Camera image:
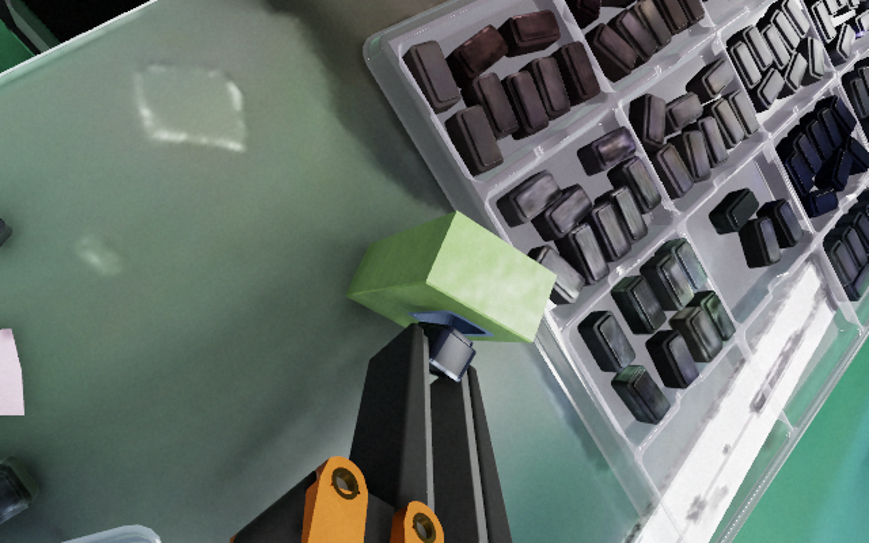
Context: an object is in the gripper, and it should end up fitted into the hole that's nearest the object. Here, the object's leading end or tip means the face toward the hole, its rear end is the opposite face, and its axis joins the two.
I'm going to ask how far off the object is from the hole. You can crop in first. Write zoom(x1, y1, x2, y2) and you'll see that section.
zoom(370, 230, 530, 390)
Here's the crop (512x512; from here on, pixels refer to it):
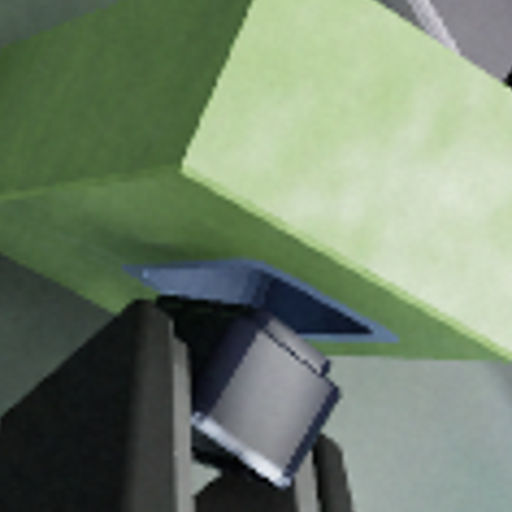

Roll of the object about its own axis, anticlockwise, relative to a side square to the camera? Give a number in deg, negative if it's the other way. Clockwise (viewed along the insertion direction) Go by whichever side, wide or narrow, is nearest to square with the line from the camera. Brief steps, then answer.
Across its leading end, its midline runs from x=204, y=297 to x=279, y=354
Square to the camera, that would run from x=198, y=299 to x=287, y=354
So it's rolled about 26° clockwise
So: -26

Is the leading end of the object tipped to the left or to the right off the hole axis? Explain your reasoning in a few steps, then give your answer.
Leading end at x=242, y=326
10 mm back along its center line: x=192, y=410
If it were straight, that would be at x=205, y=417
The difference has a component of 14.8 px to the left
At about 9.95 px/mm, that's 14.8 / 9.95 = 1.5 mm
Its rear end leans asin(1.5 / 10) = 9° that way, so its leading end points to the right
So: right

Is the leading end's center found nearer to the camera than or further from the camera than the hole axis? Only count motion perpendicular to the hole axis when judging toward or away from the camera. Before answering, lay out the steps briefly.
Leading end at x=242, y=326, hole at x=252, y=302
Gap along the axis ≈ 4.1 mm
Pushed straight in, it lands at x=257, y=290
Its miss has a component of 12.8 px nearer to the camera
Scale that way ≈ 2.07 px/mm
Offset = 12.8 / 2.07 = 6.2 mm
So: nearer

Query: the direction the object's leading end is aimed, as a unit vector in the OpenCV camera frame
[0.51, -0.81, 0.28]

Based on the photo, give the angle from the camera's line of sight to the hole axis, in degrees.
78
